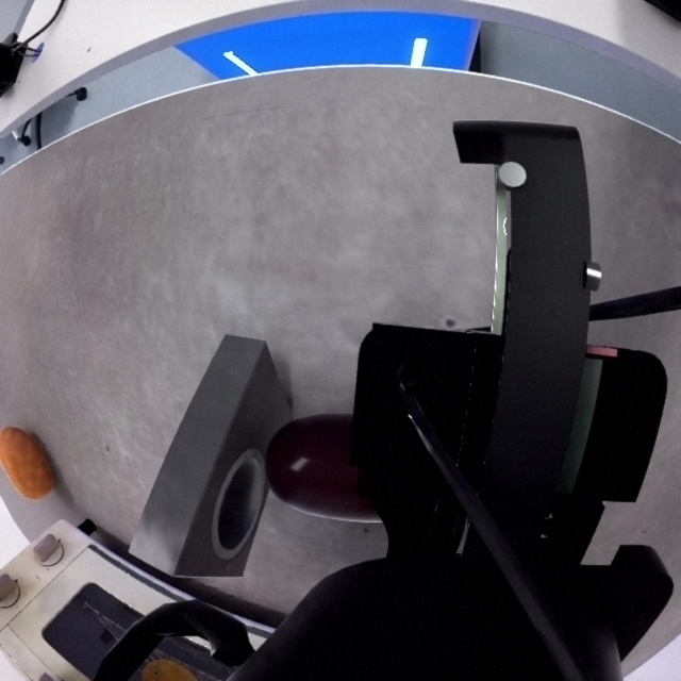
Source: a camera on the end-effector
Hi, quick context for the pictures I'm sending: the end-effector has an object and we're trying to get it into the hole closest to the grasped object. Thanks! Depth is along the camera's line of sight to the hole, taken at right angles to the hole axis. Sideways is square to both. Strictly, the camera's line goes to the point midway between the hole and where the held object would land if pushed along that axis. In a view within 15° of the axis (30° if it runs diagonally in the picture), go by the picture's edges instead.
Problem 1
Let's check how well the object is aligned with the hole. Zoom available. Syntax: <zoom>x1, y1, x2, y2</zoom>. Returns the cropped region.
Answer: <zoom>60, 240, 420, 600</zoom>
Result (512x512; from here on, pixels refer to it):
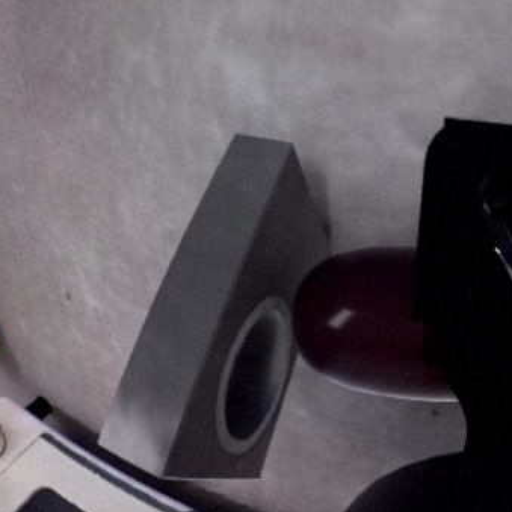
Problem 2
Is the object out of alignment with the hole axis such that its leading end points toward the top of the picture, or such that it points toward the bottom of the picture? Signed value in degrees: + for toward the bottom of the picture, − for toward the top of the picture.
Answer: 5
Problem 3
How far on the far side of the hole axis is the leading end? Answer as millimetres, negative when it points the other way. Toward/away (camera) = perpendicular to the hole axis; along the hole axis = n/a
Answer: 2.8
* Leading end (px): (294, 309)
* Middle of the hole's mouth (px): (258, 376)
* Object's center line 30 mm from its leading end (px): (397, 324)
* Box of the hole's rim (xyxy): [224, 310, 286, 440]
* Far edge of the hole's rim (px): (281, 378)
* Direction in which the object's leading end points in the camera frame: [-0.99, -0.08, 0.14]
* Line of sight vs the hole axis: 70°
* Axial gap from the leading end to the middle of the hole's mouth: 4.1 mm
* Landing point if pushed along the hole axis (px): (281, 305)
